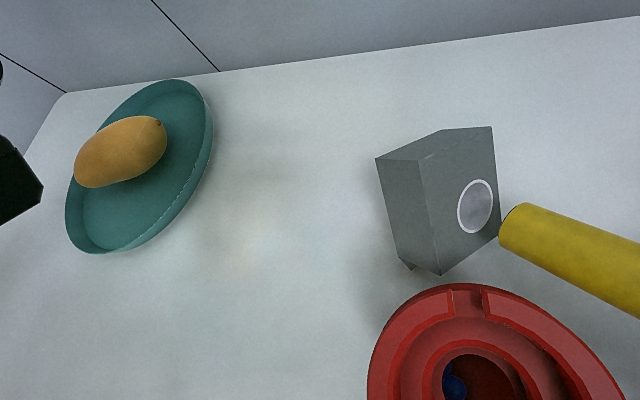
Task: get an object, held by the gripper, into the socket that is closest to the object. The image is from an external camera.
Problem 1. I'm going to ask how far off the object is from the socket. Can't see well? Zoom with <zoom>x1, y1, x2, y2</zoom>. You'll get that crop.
<zoom>370, 70, 640, 340</zoom>
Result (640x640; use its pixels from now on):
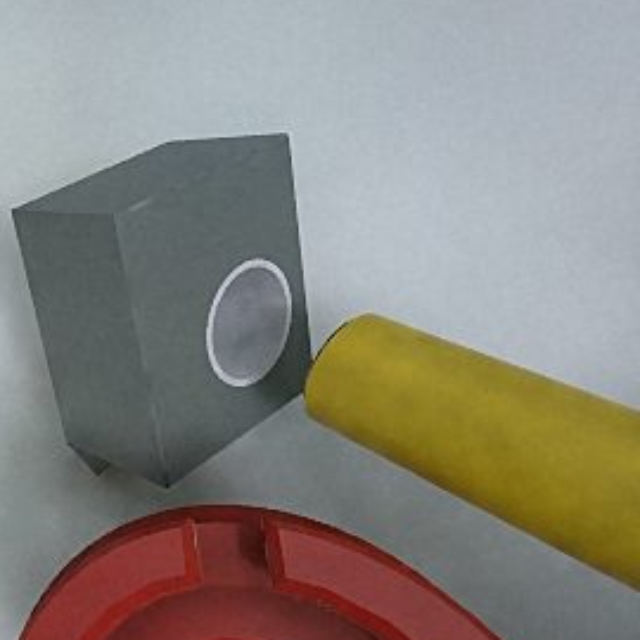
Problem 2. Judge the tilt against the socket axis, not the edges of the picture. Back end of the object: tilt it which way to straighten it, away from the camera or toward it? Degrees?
Toward the camera, 2°
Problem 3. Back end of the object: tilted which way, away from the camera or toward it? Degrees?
Away from the camera, 2°
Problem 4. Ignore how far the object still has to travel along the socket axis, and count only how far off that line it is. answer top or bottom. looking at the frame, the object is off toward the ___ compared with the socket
bottom
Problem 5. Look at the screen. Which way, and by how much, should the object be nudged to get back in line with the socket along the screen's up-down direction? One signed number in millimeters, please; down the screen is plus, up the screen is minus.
-4 mm
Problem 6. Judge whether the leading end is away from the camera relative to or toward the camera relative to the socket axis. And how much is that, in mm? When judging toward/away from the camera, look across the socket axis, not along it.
Away, 1 mm
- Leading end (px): (342, 367)
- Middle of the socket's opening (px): (250, 323)
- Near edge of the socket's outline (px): (214, 315)
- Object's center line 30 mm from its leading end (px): (567, 467)
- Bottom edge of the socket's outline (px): (237, 379)
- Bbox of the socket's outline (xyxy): [211, 266, 287, 379]
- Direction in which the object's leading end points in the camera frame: [-0.43, -0.37, 0.82]
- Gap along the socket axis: 17 mm
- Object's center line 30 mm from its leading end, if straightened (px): (585, 420)
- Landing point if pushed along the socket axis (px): (248, 346)
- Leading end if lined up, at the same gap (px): (345, 341)
